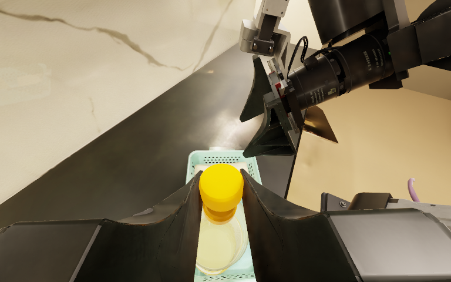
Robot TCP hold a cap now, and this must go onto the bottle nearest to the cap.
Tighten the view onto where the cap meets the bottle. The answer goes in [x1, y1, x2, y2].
[170, 150, 270, 250]
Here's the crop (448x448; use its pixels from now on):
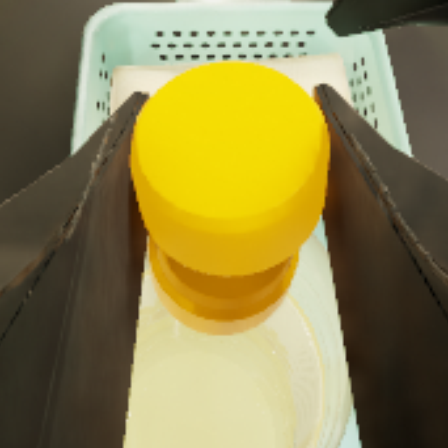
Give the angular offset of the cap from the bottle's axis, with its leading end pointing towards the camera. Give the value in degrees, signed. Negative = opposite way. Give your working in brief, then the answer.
Leading end at x=232, y=185
10 mm back along its center line: x=230, y=152
If it were straight, that would be at x=236, y=159
The difference has a component of 5.7 px away from the camera
At about 5.55 px/mm, that's 5.7 / 5.55 = 1.0 mm
Its top leans asin(1.0 / 10) = 6° that way, so its leading end points towards the camera
Answer: 6
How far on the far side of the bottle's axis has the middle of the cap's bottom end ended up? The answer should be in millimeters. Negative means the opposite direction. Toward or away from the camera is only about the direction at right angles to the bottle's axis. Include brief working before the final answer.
Leading end at x=232, y=185, bottle at x=226, y=226
Gap along the axis ≈ 19.0 mm
Pushed straight on, it lands at x=226, y=227
Its miss has a component of 1.1 px towards the camera
Scale that way ≈ 5.05 px/mm
Offset = 1.1 / 5.05 = 0.2 mm
Answer: -0.2
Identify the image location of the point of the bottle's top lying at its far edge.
x=236, y=161
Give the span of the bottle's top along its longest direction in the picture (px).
139 px
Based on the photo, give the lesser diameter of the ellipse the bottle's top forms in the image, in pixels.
135 px
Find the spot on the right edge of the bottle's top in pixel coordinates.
x=295, y=237
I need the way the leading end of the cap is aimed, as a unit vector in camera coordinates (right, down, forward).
[0.02, 0.75, 0.66]
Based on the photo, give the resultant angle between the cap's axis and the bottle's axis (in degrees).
9 degrees
